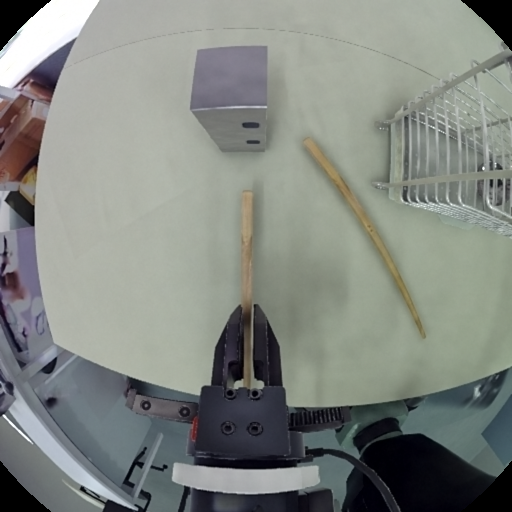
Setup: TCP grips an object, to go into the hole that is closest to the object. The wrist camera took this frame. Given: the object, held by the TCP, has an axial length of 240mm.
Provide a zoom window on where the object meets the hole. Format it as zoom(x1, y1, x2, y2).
zoom(180, 120, 320, 260)
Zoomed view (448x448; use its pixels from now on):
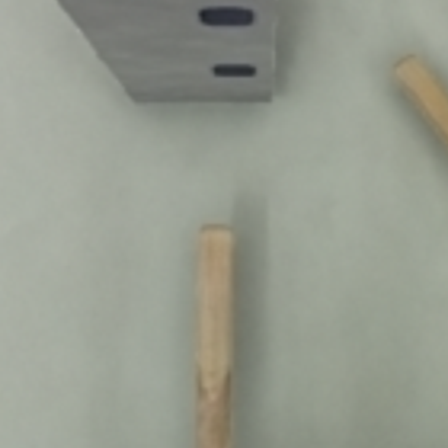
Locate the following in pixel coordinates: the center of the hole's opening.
(234, 70)
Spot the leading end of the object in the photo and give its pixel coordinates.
(216, 226)
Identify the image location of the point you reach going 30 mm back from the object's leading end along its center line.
(214, 369)
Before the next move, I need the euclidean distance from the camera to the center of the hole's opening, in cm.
16.0 cm
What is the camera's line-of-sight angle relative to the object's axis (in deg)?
84°
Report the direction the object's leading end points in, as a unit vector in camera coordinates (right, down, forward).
[0.01, -0.98, -0.19]
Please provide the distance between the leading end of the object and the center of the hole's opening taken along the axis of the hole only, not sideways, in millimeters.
34.3 mm
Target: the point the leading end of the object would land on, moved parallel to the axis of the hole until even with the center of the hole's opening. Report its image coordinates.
(220, 68)
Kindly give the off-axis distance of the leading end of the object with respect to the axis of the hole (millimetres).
3.4 mm
